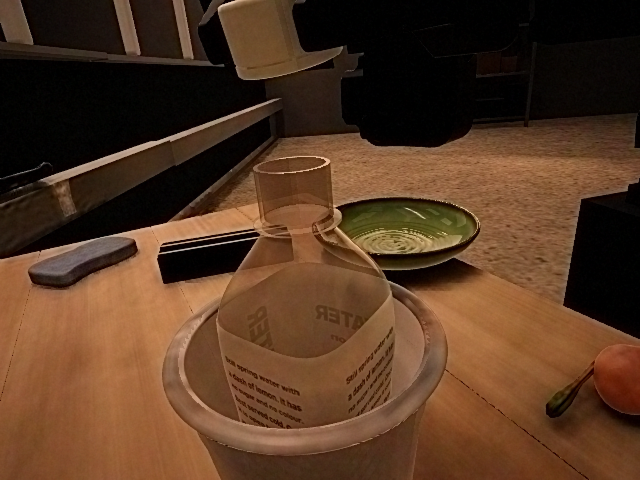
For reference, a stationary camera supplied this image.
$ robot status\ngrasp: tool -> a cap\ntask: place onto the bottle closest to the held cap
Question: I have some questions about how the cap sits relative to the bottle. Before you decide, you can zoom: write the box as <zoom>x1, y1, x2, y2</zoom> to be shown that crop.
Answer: <zoom>140, 0, 410, 270</zoom>
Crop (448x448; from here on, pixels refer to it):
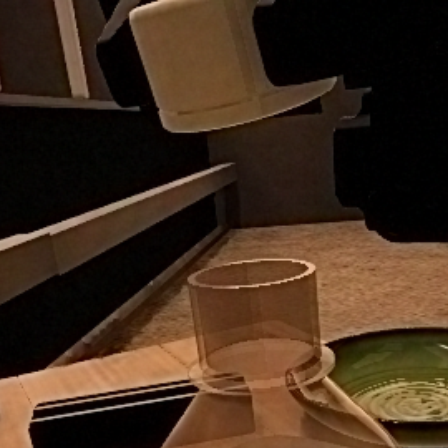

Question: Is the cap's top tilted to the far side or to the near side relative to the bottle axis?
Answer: Near side

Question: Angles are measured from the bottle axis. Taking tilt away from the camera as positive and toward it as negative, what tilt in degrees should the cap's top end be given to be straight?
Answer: +11°

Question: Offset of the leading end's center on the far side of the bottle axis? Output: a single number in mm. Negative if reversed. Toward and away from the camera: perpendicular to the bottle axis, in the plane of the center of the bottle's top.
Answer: 4

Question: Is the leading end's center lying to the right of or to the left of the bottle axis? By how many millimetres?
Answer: 3 mm right

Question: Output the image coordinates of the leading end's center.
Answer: (249, 104)

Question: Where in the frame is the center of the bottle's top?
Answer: (251, 272)

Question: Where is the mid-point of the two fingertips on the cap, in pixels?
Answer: (172, 60)

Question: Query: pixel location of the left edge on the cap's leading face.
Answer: (164, 127)

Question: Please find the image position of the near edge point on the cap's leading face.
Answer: (255, 120)

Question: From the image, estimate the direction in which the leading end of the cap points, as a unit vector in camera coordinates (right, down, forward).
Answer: [0.23, 0.81, 0.54]

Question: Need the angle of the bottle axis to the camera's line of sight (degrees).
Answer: 79

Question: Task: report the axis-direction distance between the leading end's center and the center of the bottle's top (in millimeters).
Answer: 30

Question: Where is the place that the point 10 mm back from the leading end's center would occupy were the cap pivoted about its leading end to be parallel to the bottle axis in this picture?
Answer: (243, 42)

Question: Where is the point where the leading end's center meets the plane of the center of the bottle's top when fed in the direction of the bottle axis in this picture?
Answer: (265, 267)
